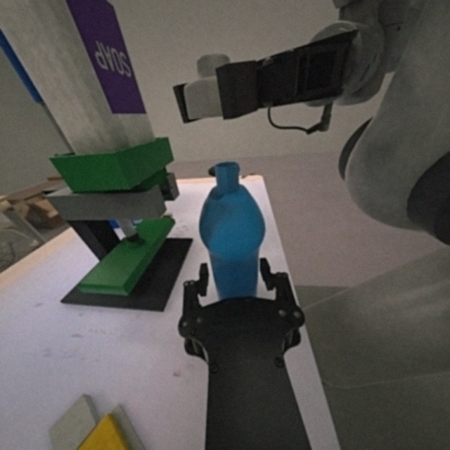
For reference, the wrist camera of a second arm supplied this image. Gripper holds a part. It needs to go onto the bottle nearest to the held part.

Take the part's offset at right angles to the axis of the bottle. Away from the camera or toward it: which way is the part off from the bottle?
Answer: toward
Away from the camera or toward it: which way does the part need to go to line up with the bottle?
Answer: away
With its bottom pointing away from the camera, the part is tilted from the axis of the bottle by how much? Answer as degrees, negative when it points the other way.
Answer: -0.3
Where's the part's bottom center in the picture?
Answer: (217,116)
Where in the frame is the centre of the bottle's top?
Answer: (226,164)
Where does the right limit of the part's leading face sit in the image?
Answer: (246,113)
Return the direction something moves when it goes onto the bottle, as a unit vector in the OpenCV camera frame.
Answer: [0.08, 0.81, 0.58]
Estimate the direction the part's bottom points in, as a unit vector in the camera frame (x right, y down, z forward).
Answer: [0.08, 0.82, 0.57]
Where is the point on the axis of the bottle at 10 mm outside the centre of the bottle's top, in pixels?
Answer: (225,149)
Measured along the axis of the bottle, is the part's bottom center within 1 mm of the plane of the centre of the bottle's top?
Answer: No
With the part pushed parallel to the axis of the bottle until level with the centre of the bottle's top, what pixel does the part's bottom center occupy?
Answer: (222,168)
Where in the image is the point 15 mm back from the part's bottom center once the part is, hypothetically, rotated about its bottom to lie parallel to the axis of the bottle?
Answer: (214,82)
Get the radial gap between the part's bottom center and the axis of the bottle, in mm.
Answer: 9
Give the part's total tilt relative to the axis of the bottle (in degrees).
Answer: 0.5
